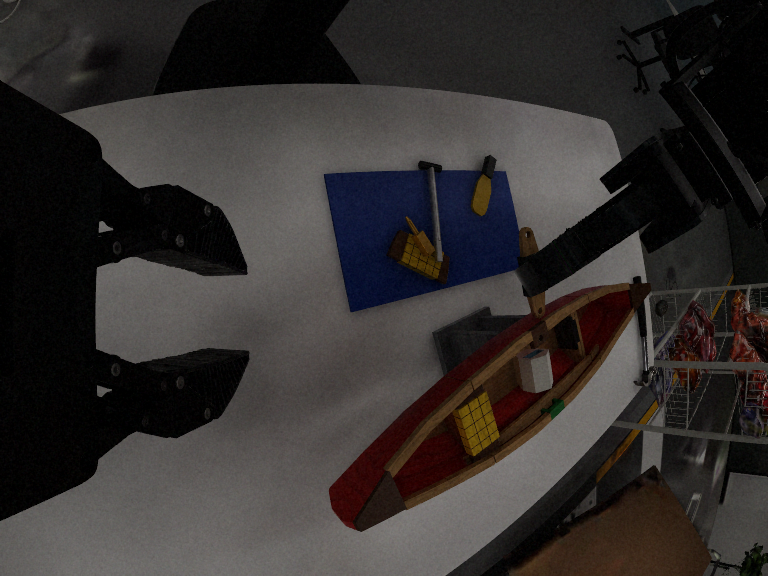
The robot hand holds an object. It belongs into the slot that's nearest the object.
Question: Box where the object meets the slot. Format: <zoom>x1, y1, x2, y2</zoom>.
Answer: <zoom>510, 280, 610, 380</zoom>
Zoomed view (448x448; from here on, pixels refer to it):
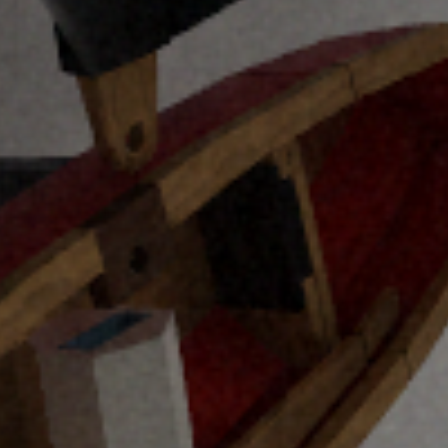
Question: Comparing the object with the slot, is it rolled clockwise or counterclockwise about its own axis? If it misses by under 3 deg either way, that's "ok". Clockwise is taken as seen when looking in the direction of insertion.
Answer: Clockwise
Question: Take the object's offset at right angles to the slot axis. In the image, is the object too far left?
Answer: No
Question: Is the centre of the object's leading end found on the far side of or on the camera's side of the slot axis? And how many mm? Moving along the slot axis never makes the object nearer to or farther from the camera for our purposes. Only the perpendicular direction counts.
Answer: Unclear from this view: somewhere between 10.0 mm to the camera's side and 2.0 mm to the far side. A closer look or another angle would help.
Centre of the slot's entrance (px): (105, 330)
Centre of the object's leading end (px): (131, 167)
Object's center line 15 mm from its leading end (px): (122, 98)
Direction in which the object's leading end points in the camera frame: [0.25, 0.94, 0.22]
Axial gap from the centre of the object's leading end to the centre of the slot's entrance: 34.8 mm
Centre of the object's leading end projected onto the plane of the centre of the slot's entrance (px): (158, 327)
